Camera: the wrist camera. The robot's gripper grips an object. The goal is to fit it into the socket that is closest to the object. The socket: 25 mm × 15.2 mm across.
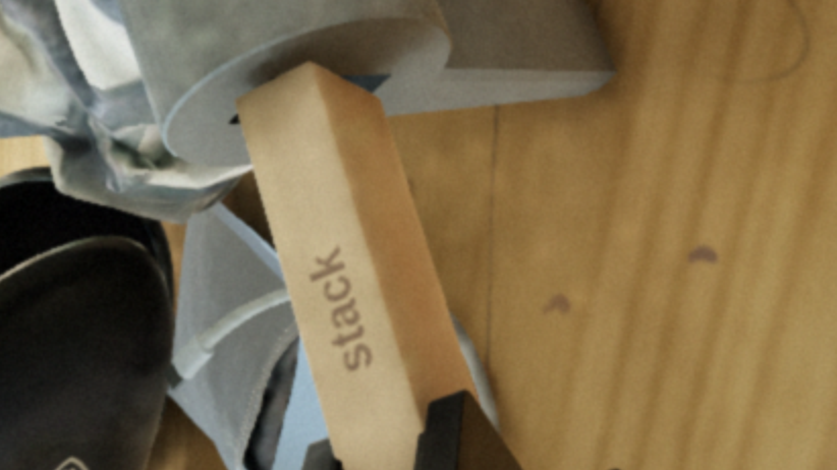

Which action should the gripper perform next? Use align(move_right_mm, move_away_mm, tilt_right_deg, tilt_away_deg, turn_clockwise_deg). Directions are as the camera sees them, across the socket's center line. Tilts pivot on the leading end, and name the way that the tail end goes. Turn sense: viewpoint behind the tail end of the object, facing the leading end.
align(0.1, 8.6, 4, 1, -27)
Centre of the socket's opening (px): [311, 98]
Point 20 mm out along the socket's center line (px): [352, 206]
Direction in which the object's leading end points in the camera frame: [-0.29, -0.92, 0.26]
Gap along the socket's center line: 3 mm
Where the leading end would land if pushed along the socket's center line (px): [303, 80]
